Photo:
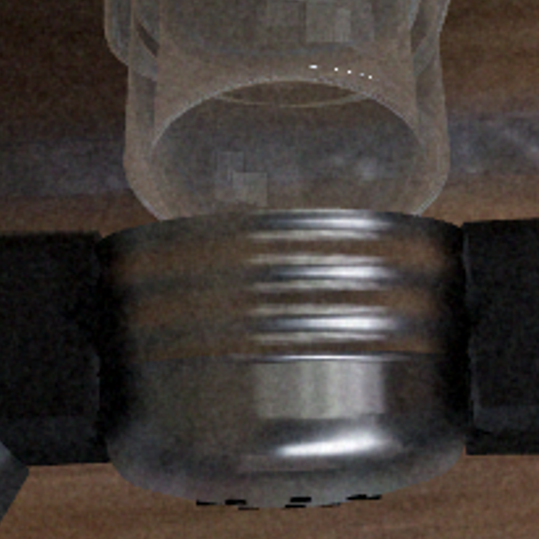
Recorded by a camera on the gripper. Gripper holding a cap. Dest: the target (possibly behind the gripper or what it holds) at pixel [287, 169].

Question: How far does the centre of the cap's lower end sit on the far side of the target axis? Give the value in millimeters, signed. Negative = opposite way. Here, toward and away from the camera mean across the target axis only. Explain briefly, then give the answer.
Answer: Leading end at (280, 246), target at (287, 169)
Gap along the axis ≈ 8.7 mm
Pushed straight on, it lands at (278, 167)
Its miss has a component of 2.1 px nearer to the camera
Scale that way ≈ 6.45 px/mm
Offset = 2.1 / 6.45 = 0.3 mm
=> -0.3
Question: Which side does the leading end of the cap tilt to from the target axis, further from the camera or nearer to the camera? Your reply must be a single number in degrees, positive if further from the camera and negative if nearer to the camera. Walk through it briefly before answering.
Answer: If it were straight, the cap would be seen about 57° from end-on
It's seen about 80° from end-on
Its rear end leans 80 - 57 = 23° further from the camera, so its leading end points nearer to the camera
=> -23
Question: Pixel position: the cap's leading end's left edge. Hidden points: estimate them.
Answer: (95, 252)
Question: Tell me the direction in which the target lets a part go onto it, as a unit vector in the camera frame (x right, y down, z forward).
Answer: [-0.02, -0.80, 0.60]
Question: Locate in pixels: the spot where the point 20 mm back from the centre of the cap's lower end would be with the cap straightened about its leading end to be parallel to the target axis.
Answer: (284, 455)
